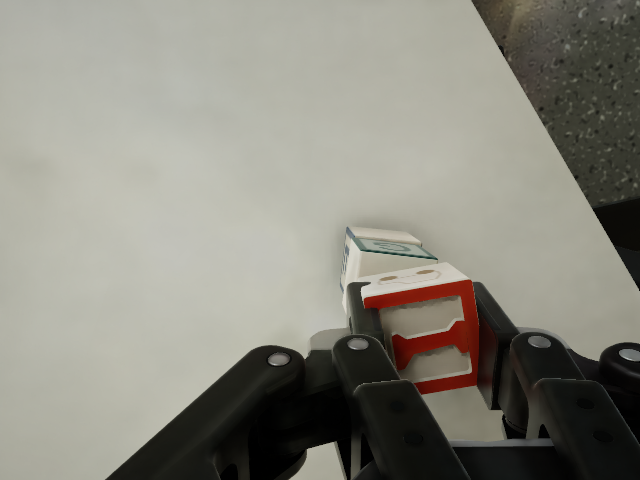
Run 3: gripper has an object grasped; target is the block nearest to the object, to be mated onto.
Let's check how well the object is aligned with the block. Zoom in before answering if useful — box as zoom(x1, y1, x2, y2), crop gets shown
zoom(310, 240, 490, 420)
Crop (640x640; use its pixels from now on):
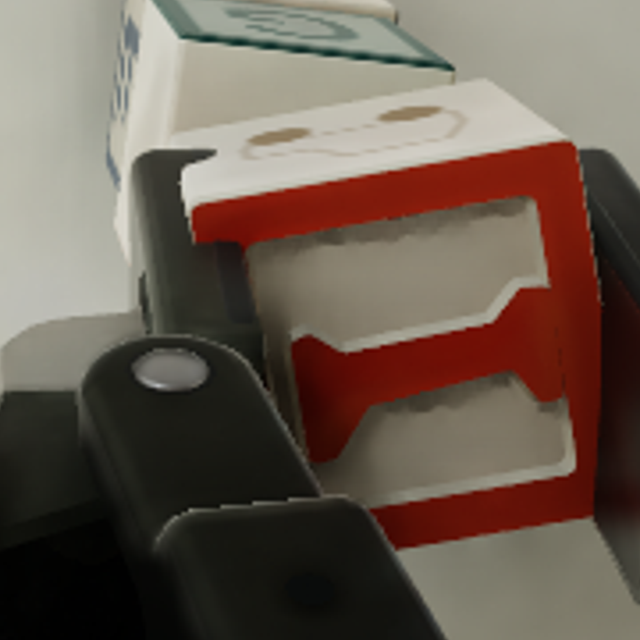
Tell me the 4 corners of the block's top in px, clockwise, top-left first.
(179, 32), (461, 65), (416, 339), (139, 310)
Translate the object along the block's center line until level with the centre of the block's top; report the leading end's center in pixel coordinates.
(297, 186)
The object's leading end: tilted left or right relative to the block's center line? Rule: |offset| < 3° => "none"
Right
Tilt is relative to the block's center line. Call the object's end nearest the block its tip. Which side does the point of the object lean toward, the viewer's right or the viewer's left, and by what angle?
The viewer's right, 4.3°
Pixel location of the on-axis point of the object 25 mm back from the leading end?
(401, 340)
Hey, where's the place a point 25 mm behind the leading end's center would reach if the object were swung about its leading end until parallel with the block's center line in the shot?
(424, 356)
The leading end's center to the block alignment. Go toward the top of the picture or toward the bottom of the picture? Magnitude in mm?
0 mm
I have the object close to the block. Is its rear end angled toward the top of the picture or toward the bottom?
Top
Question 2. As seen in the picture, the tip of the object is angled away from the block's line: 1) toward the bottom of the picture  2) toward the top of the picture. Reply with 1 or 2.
1
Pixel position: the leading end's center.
(354, 262)
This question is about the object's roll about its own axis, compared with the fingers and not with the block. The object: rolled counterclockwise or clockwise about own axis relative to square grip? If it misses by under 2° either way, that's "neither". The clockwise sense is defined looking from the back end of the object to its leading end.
Counterclockwise
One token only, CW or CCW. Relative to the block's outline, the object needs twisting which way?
CW
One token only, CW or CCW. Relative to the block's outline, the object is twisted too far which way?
CCW
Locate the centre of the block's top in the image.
(299, 188)
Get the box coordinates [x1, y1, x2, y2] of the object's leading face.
[166, 75, 539, 444]
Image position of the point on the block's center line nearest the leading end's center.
(356, 265)
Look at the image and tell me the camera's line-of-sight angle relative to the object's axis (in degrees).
16.6°
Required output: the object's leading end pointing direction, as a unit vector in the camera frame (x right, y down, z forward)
[0.01, -0.12, 0.99]
